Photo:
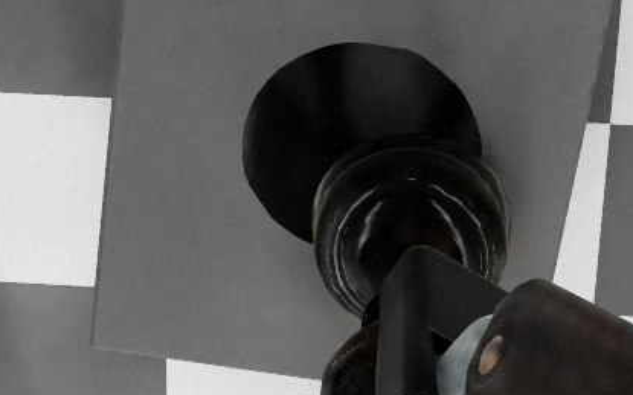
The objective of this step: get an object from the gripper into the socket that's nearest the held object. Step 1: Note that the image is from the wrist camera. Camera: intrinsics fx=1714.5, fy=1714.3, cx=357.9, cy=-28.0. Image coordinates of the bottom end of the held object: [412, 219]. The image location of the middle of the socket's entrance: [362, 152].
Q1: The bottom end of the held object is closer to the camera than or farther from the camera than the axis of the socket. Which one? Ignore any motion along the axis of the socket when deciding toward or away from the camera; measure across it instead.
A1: farther
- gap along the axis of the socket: 0.004 m
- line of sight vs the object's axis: 31°
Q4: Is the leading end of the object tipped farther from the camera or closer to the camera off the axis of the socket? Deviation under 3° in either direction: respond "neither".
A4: neither
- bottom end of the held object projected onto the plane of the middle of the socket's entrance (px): [412, 205]
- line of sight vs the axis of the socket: 29°
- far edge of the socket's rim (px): [355, 256]
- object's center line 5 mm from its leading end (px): [411, 237]
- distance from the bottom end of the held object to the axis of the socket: 0.011 m
